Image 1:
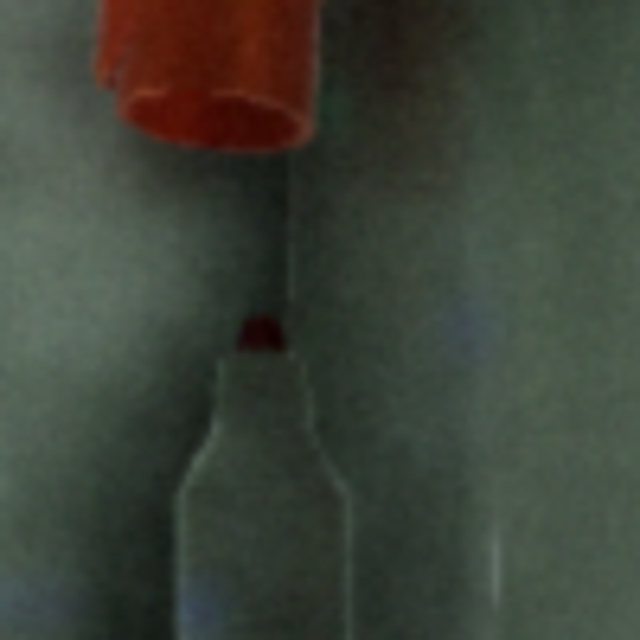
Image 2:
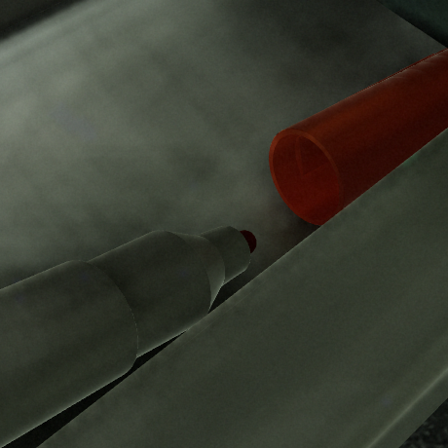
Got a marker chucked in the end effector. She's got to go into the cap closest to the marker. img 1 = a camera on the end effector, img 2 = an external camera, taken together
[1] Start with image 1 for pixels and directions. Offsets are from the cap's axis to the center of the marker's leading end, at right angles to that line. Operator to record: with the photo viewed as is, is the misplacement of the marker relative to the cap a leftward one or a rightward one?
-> Rightward
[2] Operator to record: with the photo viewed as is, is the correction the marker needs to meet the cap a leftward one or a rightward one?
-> Leftward
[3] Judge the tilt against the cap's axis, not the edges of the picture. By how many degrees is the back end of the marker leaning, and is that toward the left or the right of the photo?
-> 6°, toward the right.
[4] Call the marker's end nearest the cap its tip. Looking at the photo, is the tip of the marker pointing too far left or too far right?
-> It's pointing too far left.
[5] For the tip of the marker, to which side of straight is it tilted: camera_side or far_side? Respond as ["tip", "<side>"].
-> ["tip", "far_side"]
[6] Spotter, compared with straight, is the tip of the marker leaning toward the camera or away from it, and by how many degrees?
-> Away from the camera, 6°
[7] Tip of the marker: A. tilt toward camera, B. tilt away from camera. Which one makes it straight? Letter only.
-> A
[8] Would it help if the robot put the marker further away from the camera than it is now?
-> No
